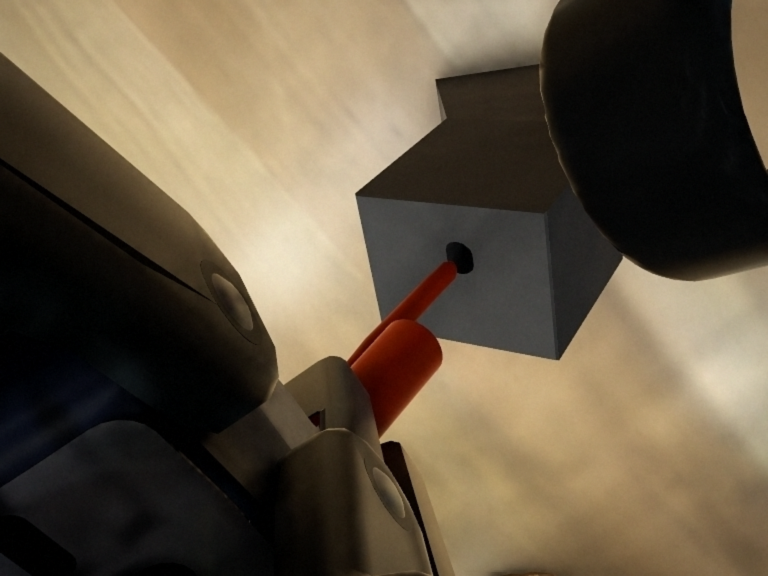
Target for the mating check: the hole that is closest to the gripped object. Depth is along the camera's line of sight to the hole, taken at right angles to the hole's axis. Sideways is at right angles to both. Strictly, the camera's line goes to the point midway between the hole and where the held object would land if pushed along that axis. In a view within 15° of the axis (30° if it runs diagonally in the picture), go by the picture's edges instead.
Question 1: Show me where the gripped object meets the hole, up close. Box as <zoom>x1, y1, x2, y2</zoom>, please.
<zoom>340, 220, 490, 370</zoom>
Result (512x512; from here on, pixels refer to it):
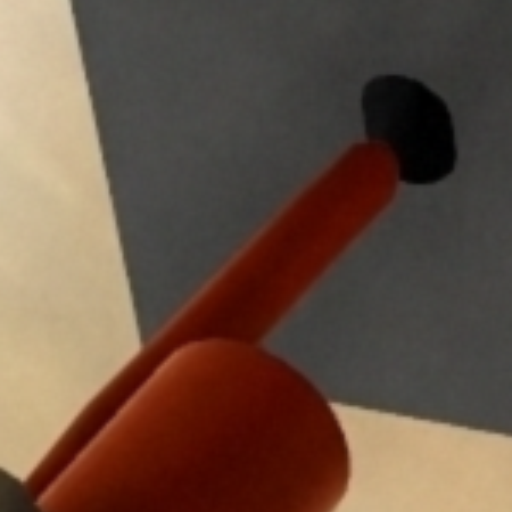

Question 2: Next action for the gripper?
It's lined up and straight, so guide it straight in.
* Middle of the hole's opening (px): (409, 130)
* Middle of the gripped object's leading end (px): (382, 161)
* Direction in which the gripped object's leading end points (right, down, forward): [0.50, -0.49, 0.71]
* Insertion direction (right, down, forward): [0.50, -0.51, 0.70]

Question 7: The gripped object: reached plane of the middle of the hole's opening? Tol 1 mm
No
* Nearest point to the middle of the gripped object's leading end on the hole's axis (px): (382, 159)
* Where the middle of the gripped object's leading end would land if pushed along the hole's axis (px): (408, 132)
